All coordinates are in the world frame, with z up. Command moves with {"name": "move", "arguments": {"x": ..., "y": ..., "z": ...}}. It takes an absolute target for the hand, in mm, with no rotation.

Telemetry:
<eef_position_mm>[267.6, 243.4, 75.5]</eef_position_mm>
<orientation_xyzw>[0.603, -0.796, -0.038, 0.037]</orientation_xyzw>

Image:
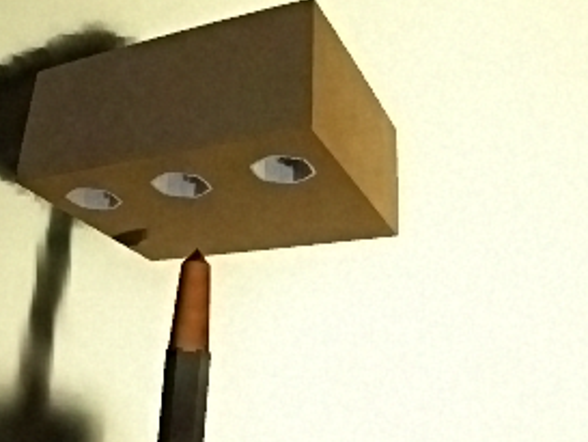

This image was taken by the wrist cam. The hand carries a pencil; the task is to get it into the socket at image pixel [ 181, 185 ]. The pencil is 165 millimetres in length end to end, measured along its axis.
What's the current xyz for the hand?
[267.6, 243.4, 75.5]
